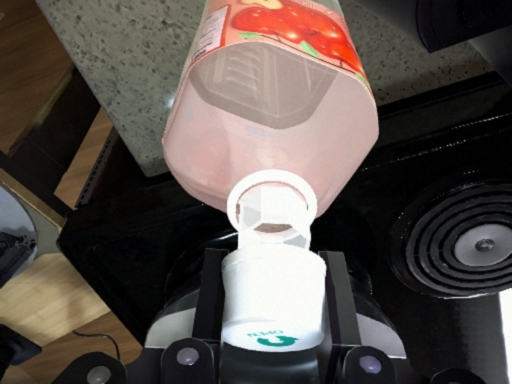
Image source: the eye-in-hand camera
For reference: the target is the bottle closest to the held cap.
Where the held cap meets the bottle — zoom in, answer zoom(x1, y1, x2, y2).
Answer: zoom(150, 144, 390, 384)
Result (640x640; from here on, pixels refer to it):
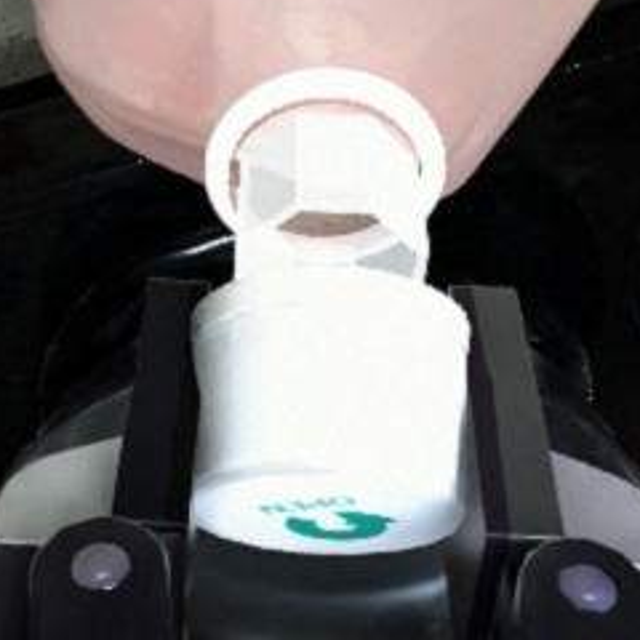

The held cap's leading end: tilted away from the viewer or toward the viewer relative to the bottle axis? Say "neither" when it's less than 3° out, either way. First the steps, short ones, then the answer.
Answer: If it were straight, the held cap would be seen about 46° from end-on
It's seen about 65° from end-on
Its tail end leans 65 - 46 = 19° away from the viewer, so its leading end points toward the viewer
Answer: toward

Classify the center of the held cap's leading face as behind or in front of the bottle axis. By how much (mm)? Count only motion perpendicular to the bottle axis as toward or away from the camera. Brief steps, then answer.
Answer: Leading end at (329, 327), bottle at (329, 275)
Gap along the axis ≈ 13.9 mm
Pushed straight on, it lands at (327, 243)
Its miss has a component of 32.3 px toward the viewer
Scale that way ≈ 5.98 px/mm
Offset = 32.3 / 5.98 = 5.4 mm
Answer: 5.4 mm in front

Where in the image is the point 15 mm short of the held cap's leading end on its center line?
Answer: (328, 457)

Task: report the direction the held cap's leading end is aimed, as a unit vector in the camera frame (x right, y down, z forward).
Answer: [0.03, -0.83, 0.55]

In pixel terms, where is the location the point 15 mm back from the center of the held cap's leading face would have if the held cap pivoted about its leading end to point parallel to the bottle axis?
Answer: (332, 433)

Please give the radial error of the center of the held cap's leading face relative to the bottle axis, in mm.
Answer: 5.4
